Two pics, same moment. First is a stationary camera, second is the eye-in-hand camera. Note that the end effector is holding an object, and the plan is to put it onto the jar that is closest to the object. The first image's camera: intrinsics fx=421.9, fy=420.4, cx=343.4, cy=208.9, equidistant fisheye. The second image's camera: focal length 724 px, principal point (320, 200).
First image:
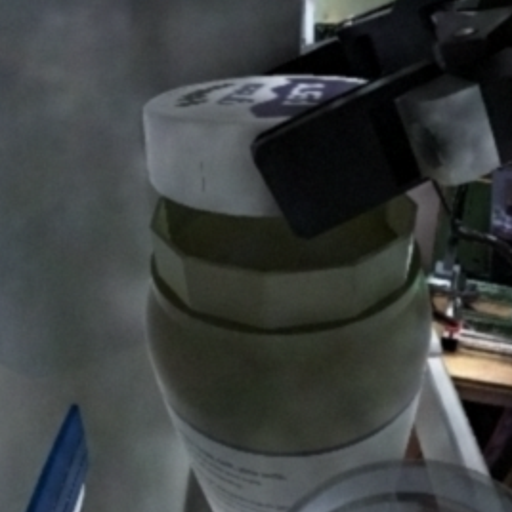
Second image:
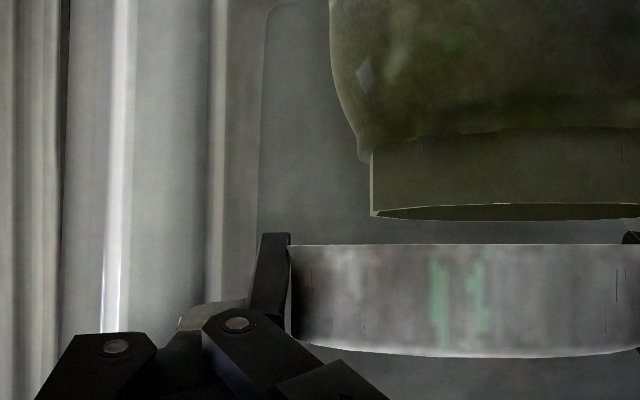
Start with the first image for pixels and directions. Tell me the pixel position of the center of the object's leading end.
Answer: (284, 158)
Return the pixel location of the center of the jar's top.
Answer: (283, 200)
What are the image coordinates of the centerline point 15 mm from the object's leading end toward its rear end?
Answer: (284, 105)
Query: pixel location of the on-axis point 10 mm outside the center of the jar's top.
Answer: (282, 162)
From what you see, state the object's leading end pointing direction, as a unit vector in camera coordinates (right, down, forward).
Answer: [-0.03, 0.90, 0.42]
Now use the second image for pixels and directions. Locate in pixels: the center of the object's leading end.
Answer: (459, 244)
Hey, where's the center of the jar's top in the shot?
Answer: (523, 215)
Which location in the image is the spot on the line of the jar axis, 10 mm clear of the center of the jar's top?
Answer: (523, 261)
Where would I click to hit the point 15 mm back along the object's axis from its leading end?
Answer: (460, 314)
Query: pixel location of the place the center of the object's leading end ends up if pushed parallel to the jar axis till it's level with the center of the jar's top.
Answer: (459, 214)
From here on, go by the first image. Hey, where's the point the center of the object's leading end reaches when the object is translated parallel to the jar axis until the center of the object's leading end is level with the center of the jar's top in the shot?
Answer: (285, 179)
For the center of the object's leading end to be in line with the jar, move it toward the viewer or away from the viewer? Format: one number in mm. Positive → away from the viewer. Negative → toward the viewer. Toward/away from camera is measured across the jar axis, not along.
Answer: -15
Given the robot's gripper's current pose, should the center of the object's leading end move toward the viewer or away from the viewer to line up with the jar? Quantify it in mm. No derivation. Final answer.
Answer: toward, 15 mm
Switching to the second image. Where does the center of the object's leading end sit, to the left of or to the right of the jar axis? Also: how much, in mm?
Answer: left, 14 mm
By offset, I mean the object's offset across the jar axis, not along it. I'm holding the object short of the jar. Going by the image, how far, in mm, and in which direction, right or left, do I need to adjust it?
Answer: 14 mm, right
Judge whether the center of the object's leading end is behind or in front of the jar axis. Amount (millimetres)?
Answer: in front, 5 mm
